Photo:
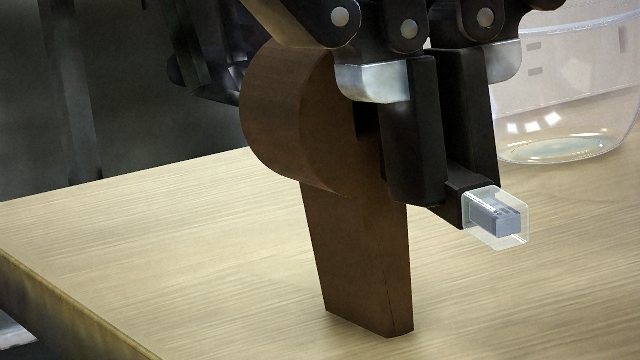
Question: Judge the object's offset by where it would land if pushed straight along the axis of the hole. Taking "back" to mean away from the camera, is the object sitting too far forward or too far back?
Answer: too far back
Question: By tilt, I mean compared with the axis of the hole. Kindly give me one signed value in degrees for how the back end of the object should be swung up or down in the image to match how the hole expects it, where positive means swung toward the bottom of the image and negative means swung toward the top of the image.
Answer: -9°
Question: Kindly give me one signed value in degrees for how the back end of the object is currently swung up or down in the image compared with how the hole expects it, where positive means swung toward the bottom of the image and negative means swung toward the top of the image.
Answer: +9°
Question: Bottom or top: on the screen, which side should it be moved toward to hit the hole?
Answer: top
